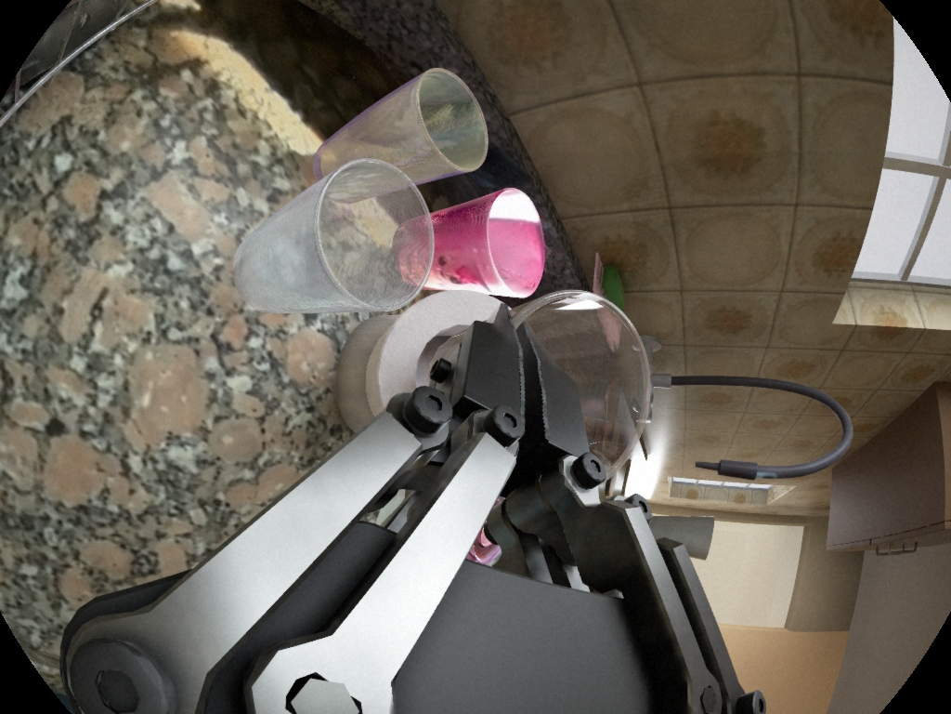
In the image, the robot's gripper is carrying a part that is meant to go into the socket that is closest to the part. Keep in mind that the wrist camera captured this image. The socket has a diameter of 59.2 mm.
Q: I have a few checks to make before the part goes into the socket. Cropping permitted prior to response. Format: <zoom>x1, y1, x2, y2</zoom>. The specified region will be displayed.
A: <zoom>440, 250, 690, 500</zoom>
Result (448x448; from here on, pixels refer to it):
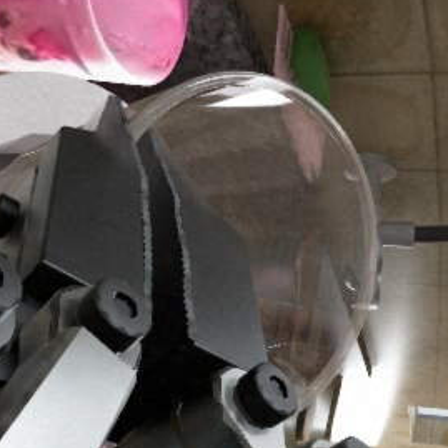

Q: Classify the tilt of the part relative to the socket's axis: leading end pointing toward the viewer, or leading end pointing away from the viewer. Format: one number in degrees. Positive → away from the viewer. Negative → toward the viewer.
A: +1

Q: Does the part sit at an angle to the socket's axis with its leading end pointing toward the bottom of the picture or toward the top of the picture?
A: Up
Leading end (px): [56, 231]
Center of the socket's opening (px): [50, 229]
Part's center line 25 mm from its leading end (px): [92, 236]
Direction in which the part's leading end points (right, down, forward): [-0.38, 0.00, 0.93]
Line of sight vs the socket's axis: 22°
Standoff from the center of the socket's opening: 4.4 mm
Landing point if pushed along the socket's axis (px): [51, 231]
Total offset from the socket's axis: 0.7 mm
